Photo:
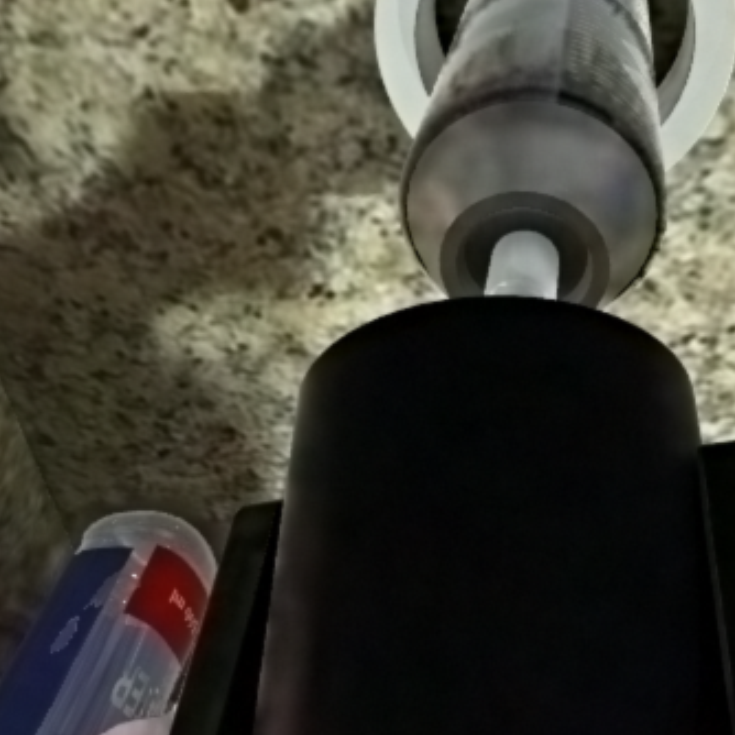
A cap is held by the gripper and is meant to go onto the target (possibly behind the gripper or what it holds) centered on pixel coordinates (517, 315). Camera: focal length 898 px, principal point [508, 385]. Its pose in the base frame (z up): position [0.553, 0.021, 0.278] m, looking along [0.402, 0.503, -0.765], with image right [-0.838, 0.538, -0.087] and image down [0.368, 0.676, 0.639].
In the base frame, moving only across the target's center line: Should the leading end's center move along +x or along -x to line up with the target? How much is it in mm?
+x, 3 mm
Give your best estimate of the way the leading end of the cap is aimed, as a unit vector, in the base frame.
[-0.05, -0.28, -0.96]
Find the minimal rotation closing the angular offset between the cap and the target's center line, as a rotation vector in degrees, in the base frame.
[16, -3, 0]
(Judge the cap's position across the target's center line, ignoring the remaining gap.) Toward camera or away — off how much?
6 mm toward the camera.
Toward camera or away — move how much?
6 mm away from the camera.
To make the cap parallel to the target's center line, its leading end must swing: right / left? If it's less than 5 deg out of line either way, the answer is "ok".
Right
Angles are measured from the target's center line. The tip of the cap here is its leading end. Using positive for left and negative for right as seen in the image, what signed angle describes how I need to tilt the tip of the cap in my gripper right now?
-8°
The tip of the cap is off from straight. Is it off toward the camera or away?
toward
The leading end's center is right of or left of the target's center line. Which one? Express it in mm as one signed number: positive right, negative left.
-1
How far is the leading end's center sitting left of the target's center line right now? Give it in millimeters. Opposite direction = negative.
+1
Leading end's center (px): [496, 420]
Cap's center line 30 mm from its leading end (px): [500, 646]
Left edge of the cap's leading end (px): [298, 415]
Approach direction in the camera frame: [0.09, -0.64, 0.76]
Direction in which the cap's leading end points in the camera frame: [-0.02, -0.82, 0.57]
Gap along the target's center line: 32 mm
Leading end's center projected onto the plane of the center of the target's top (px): [516, 285]
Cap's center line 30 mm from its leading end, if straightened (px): [469, 610]
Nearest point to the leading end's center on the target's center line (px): [499, 452]
